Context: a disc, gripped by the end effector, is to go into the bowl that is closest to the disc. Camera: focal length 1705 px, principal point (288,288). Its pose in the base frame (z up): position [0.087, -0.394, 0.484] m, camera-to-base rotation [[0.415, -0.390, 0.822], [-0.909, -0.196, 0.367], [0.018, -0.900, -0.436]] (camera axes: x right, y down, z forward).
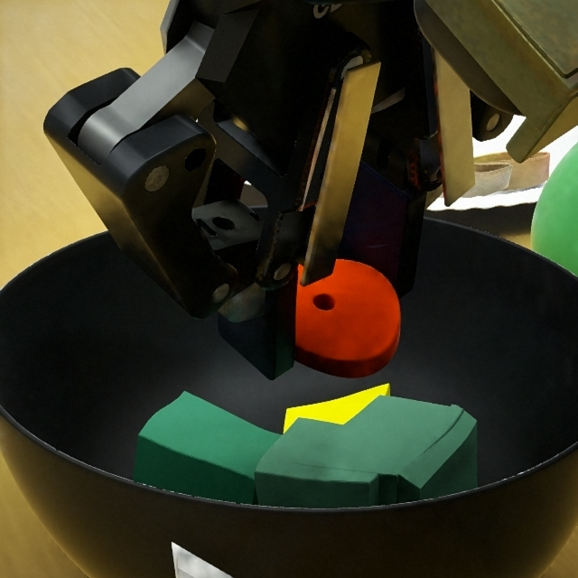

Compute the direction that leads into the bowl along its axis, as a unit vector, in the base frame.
[0.00, 0.00, -1.00]
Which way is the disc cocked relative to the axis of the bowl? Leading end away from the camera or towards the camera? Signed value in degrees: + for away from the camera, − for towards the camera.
20
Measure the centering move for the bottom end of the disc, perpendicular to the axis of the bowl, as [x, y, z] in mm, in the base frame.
[7.7, 12.2, 0.0]
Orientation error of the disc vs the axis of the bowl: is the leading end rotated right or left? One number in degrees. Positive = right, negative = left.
1
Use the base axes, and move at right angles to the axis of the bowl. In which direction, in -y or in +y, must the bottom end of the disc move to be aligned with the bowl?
+y
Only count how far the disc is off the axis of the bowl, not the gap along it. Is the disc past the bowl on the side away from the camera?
No
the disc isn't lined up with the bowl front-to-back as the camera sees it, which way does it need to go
back, away from the camera
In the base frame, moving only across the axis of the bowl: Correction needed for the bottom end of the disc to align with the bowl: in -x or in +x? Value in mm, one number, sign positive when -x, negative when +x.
-8
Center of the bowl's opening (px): (300,332)
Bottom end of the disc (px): (332,328)
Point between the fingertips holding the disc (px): (314,316)
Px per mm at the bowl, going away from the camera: 1.8
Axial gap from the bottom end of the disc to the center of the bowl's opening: 8 mm
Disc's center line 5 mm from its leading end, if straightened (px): (333,310)
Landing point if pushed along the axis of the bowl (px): (331,354)
